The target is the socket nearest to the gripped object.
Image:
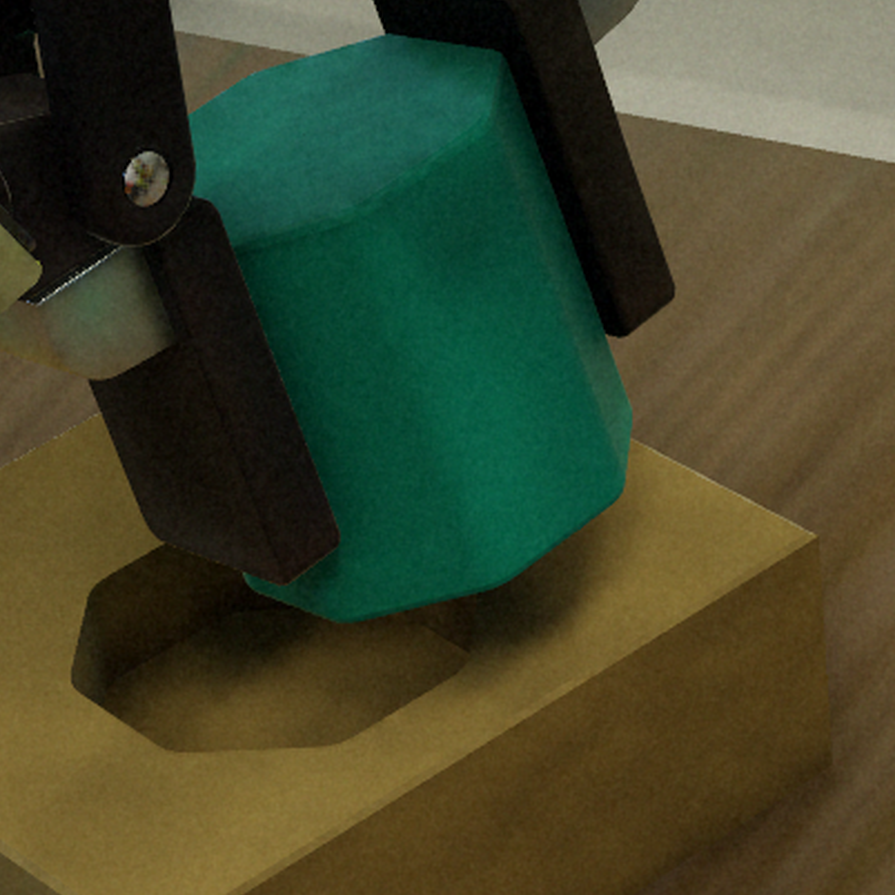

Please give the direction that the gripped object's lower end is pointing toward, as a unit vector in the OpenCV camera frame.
[0.34, 0.81, 0.48]
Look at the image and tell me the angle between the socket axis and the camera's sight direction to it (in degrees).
54°
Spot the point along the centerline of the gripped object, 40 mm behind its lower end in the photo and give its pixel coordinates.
[303, 135]
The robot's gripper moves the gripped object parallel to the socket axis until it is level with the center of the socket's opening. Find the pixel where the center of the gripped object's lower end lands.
[452, 588]
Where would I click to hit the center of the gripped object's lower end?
[441, 501]
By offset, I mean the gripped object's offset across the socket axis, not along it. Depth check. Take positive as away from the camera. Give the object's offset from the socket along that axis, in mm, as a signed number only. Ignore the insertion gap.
+2.3
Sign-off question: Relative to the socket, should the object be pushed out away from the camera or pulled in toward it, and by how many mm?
In toward the camera, 2.3 mm
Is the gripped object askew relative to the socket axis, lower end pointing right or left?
Right
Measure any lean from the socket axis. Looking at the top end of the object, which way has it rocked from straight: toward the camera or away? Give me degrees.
Away from the camera, 6°
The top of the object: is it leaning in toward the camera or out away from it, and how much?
Out away from the camera, 6 degrees
